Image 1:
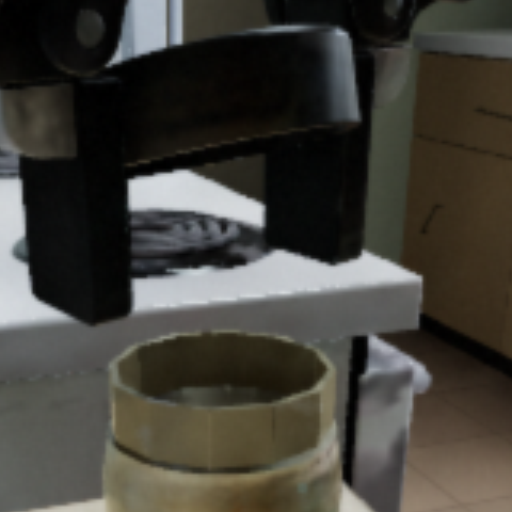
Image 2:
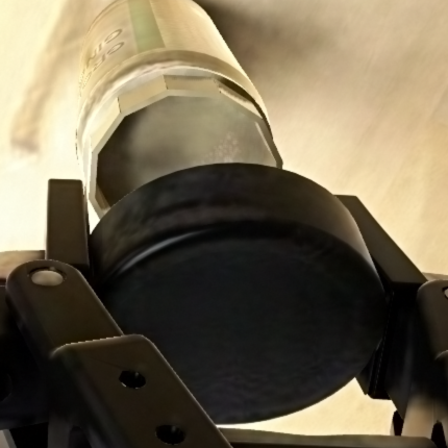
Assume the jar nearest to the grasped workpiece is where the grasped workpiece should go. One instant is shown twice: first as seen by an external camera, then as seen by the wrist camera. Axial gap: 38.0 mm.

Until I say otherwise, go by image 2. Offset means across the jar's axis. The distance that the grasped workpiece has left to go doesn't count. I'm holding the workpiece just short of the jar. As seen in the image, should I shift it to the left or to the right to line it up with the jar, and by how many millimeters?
To the left, 1.1 mm
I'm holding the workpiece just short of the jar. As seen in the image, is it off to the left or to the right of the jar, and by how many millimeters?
To the right, 1.1 mm
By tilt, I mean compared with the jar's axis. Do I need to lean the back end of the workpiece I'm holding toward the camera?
Yes.
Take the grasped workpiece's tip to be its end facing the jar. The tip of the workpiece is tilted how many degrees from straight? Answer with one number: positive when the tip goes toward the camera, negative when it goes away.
+14°
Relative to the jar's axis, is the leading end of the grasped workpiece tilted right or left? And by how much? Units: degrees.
5 degrees right
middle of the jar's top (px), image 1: (221, 366)
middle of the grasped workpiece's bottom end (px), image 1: (217, 158)
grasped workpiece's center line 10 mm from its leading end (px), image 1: (207, 97)
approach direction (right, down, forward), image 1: [0.02, 0.89, 0.45]
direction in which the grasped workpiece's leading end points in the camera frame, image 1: [0.18, 0.95, 0.26]
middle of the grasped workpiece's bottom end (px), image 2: (219, 268)
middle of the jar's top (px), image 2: (184, 181)
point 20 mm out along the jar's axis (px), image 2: (197, 222)
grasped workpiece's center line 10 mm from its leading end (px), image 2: (228, 312)
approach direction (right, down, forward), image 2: [0.02, -0.30, 0.95]
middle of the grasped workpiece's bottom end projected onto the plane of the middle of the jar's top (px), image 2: (189, 180)
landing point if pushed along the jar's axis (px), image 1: (217, 367)
